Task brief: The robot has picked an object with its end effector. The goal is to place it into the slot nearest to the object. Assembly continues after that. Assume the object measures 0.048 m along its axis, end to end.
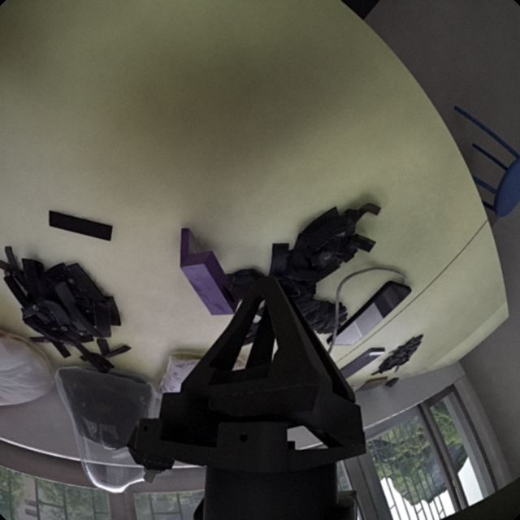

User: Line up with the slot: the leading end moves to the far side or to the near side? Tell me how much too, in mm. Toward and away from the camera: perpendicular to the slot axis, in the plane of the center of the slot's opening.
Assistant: Near side, 0.5 mm
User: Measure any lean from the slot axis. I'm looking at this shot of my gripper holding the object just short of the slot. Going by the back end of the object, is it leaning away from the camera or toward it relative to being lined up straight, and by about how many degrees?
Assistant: Toward the camera, 10°
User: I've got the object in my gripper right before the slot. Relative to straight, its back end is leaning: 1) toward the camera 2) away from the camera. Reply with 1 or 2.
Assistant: 1
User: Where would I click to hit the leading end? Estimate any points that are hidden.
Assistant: (233, 293)
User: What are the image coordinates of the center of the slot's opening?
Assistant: (229, 293)
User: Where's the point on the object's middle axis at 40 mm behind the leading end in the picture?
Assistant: (284, 289)
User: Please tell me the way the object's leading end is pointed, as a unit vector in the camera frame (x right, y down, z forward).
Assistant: [-0.83, 0.14, 0.55]
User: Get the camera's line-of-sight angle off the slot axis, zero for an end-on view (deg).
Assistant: 59°
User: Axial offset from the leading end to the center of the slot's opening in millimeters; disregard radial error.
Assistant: 3.0 mm
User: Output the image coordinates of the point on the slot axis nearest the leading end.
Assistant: (232, 293)
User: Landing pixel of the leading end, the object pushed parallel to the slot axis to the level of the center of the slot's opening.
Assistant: (229, 293)
